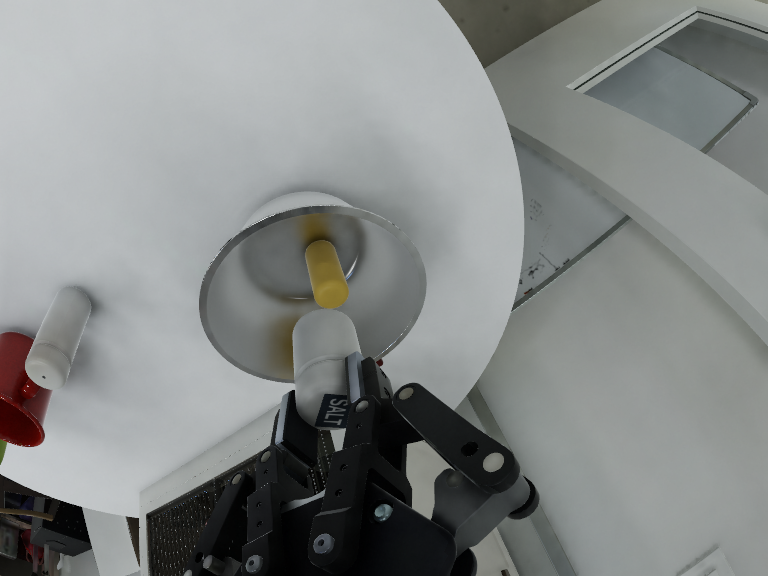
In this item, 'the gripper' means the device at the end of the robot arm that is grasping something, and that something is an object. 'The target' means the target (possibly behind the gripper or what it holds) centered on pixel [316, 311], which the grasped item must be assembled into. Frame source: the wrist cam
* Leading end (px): [323, 332]
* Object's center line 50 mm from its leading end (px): [333, 396]
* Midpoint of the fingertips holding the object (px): [331, 387]
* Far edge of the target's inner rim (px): [332, 375]
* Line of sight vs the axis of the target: 43°
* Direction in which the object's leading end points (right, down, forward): [-0.21, -0.53, 0.82]
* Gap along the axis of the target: 26.6 mm
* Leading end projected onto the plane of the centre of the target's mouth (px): [316, 303]
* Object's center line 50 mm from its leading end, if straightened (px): [341, 401]
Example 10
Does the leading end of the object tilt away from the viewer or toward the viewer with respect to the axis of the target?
Away
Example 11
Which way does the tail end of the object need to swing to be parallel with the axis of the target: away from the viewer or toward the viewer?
Away
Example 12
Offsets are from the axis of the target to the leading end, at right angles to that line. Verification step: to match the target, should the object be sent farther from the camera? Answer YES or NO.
YES
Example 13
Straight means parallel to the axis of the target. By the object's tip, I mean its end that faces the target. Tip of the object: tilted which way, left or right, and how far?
4° to the right
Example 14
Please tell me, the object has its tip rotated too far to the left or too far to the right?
Too far to the right.
